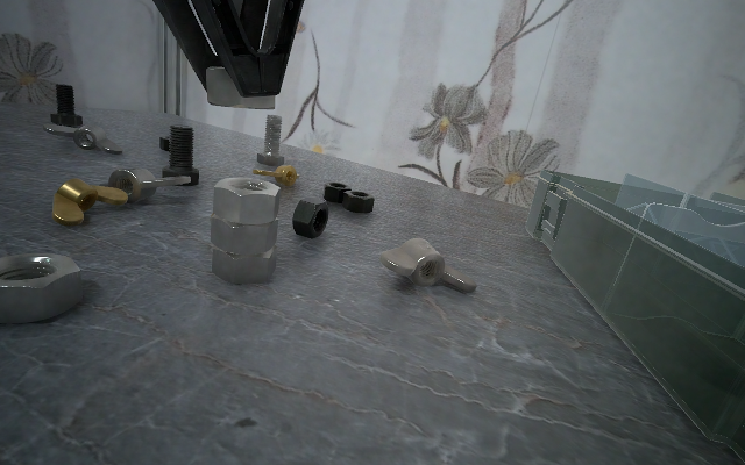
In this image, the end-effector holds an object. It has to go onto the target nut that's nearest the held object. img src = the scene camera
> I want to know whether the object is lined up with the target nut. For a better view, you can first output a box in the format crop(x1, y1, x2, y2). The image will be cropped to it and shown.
crop(170, 80, 310, 220)
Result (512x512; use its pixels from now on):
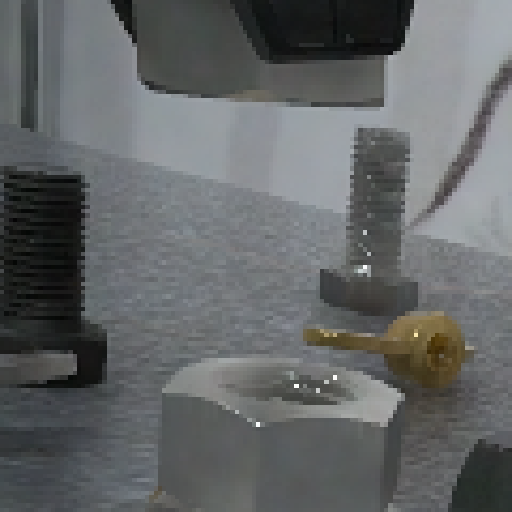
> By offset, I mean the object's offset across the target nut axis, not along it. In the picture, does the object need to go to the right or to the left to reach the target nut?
It needs to go to the right.
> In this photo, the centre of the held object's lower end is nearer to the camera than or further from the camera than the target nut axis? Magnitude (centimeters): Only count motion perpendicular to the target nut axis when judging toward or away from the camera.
Further, 0.19 cm
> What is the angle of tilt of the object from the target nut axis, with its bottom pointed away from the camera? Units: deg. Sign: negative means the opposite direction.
-2
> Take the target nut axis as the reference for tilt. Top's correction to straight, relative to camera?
2° toward the camera.
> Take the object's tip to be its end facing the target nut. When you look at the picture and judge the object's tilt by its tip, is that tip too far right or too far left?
The tip is too far right.
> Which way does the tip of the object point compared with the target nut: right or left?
Right
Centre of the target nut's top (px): [290, 382]
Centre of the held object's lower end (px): [268, 99]
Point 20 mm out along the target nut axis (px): [304, 197]
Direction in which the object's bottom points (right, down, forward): [-0.08, 0.95, 0.31]
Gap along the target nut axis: 2.93 cm
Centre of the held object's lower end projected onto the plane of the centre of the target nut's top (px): [250, 374]
